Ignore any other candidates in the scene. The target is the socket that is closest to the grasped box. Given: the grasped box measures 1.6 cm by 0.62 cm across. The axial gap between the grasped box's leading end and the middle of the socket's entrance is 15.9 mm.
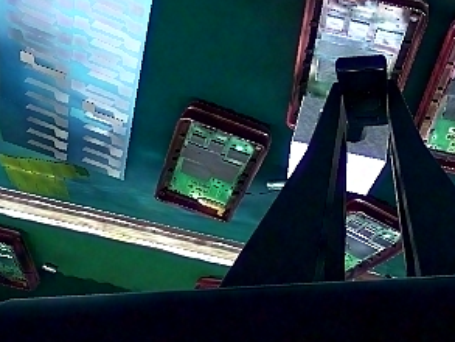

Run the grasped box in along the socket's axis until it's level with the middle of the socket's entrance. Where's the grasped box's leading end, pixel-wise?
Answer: [361, 136]
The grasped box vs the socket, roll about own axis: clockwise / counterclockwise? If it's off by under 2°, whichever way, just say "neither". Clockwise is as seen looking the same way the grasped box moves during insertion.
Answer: Counterclockwise
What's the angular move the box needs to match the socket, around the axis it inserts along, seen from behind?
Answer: 12 degrees clockwise
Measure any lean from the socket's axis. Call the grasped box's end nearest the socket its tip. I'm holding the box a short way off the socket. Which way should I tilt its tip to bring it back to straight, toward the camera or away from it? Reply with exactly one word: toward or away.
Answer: toward
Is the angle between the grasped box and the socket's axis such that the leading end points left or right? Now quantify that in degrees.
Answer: Right, 12°
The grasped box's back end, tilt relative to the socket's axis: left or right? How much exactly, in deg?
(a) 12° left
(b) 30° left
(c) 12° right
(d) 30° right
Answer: a
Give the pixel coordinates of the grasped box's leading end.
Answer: [368, 120]
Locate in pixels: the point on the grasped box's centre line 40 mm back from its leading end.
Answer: [361, 71]
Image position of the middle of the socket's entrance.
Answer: [342, 126]
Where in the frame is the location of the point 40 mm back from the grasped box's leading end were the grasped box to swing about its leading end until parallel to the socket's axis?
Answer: [389, 71]
